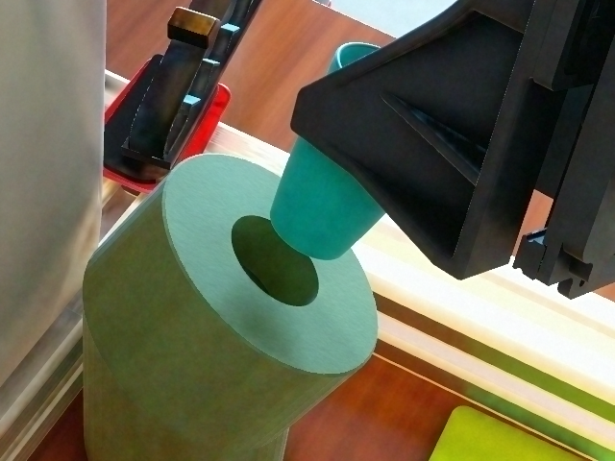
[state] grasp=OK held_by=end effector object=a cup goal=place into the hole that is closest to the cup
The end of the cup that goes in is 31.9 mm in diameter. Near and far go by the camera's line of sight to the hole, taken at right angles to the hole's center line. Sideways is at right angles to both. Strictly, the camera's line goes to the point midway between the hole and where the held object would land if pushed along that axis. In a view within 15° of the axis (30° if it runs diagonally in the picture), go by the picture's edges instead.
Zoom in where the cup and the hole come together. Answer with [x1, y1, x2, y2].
[180, 90, 400, 310]
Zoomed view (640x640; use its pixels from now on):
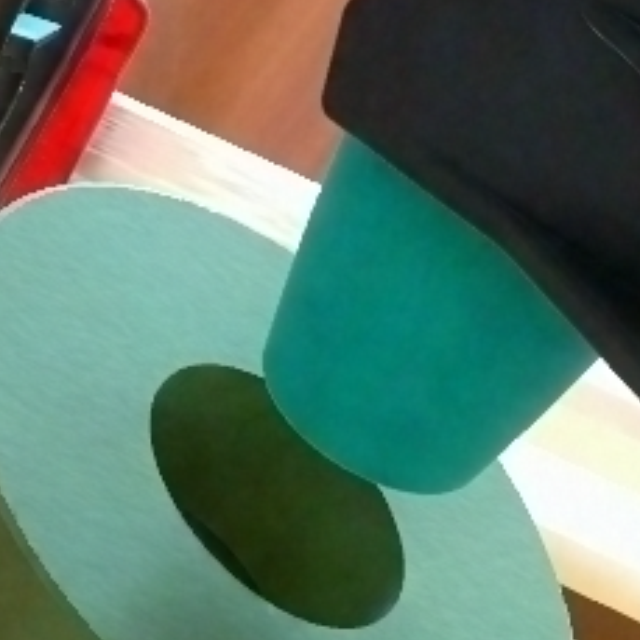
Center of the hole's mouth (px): [279, 494]
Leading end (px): [367, 415]
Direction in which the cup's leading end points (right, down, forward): [-0.47, 0.73, 0.49]
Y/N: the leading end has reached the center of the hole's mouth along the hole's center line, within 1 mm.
No
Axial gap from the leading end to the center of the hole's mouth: 13.7 mm
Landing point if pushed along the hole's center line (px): [282, 494]
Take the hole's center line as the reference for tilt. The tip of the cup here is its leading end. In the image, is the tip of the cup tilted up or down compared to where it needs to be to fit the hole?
down
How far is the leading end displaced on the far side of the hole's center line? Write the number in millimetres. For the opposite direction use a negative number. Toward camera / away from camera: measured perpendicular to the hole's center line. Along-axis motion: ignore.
0.5
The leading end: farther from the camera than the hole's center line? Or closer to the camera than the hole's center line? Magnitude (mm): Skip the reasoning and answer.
Farther, 0.5 mm
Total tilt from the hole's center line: 12.4°
